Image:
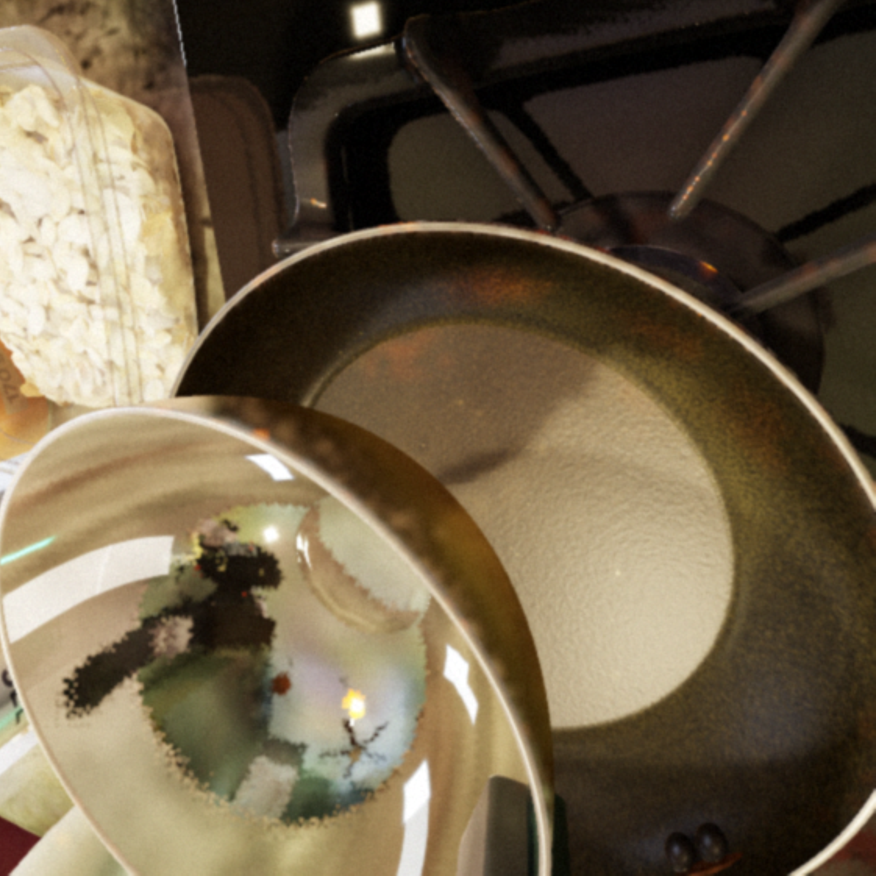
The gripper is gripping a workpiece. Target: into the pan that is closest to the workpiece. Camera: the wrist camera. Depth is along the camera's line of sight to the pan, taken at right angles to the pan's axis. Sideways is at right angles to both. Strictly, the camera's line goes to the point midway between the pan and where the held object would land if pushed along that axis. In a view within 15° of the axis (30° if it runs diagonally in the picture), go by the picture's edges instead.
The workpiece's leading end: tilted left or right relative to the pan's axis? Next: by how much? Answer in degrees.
1° right
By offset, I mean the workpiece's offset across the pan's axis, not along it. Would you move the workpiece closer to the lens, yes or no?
No
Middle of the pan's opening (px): (441, 604)
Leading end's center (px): (361, 564)
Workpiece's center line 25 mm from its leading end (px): (309, 620)
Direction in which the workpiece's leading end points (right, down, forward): [0.45, -0.25, 0.86]
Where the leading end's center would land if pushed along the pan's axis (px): (377, 545)
